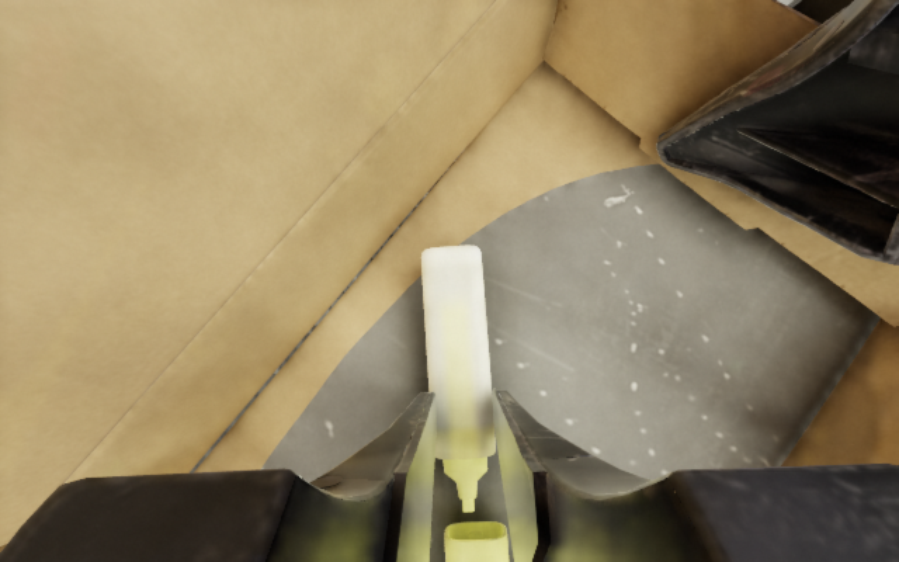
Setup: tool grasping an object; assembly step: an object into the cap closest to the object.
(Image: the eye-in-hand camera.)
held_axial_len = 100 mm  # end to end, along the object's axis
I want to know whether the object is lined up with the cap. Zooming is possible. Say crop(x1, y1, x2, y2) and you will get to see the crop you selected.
crop(400, 412, 550, 562)
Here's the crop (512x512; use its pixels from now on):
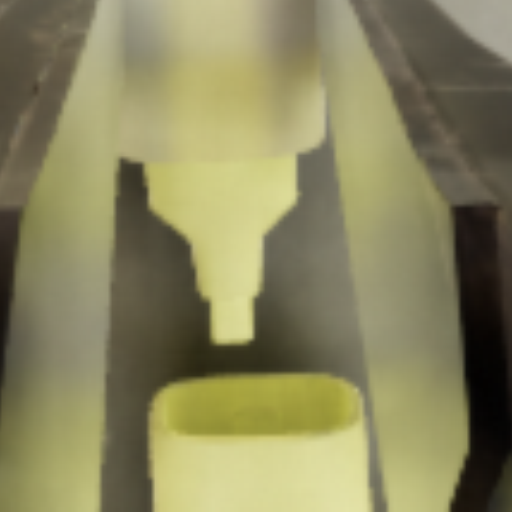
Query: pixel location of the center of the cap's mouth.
[256, 406]
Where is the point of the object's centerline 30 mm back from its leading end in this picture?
[214, 67]
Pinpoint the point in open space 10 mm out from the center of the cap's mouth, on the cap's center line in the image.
[250, 309]
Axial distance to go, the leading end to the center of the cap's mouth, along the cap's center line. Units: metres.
0.008 m
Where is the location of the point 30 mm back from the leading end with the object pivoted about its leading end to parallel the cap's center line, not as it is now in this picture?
[216, 55]
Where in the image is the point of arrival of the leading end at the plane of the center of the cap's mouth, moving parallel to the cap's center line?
[237, 416]
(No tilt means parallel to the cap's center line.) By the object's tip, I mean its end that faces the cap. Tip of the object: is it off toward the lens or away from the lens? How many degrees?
Away from the lens, 9°
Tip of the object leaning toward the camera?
No
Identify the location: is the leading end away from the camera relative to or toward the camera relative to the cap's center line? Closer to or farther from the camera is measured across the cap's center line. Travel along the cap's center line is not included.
toward
